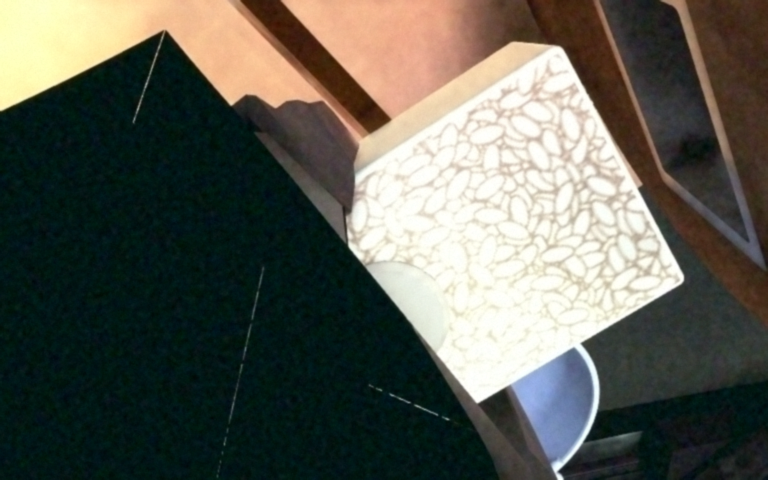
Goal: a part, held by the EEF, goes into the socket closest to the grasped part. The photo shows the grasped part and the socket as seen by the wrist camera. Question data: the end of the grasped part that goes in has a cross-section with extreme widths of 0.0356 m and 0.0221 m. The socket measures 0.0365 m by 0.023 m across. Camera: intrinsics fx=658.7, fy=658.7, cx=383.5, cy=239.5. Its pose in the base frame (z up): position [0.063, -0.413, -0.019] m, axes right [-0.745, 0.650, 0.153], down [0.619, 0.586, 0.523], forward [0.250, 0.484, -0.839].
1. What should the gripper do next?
Twist the part 15° clockwise, as seen from its tail end. Move the part 0.05 cm toward the top of the picture. Then slide it straight in.
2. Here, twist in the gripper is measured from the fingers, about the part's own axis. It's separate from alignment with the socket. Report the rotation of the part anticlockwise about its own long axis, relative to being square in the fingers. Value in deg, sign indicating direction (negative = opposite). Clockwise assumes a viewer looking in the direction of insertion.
9
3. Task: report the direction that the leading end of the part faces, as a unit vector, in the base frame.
[-0.98, 0.17, -0.04]
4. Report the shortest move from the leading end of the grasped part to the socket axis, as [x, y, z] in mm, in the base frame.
[-0.1, -0.7, 0.1]
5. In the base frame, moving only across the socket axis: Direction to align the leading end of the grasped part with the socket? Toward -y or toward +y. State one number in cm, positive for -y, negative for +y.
0.07
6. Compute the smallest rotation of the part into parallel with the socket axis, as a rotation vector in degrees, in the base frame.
[0, 2, -1]
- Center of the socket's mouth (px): (668, 106)
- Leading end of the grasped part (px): (597, 153)
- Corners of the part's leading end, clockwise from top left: (515, 38), (561, 41), (689, 282), (622, 231)
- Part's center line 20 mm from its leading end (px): (472, 230)
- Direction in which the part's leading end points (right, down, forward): [0.84, -0.53, -0.13]
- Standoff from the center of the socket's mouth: 1.09 cm
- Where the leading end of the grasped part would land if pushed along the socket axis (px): (670, 110)
